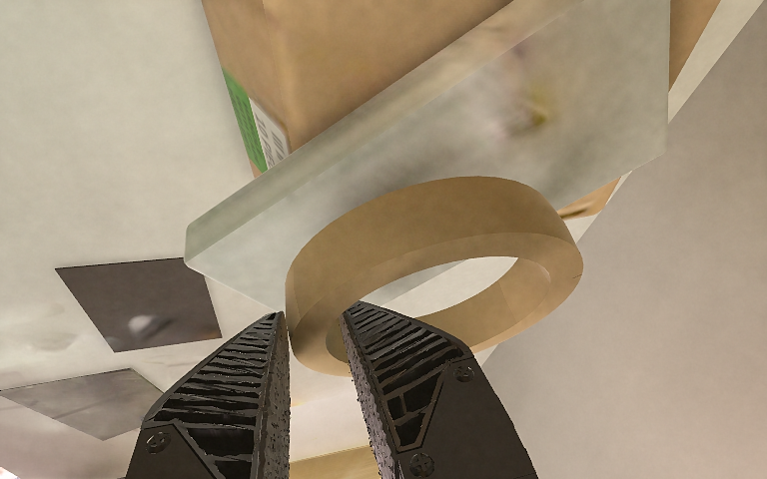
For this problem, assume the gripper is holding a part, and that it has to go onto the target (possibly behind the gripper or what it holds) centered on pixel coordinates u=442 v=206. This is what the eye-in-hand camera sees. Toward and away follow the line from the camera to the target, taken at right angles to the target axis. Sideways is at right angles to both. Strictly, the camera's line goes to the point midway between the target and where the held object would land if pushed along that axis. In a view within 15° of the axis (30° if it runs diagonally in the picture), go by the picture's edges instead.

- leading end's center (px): [422, 271]
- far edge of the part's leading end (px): [448, 316]
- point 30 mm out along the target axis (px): [470, 264]
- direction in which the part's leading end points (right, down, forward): [-0.23, -0.80, 0.56]
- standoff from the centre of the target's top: 26 mm
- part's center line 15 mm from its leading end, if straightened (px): [436, 306]
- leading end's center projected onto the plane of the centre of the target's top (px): [402, 221]
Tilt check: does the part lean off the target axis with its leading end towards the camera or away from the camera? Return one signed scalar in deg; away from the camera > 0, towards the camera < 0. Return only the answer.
-5.4
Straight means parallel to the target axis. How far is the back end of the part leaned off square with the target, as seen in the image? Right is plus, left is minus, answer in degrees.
-3.2°
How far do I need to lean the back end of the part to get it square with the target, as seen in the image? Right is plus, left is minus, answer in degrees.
3.2°
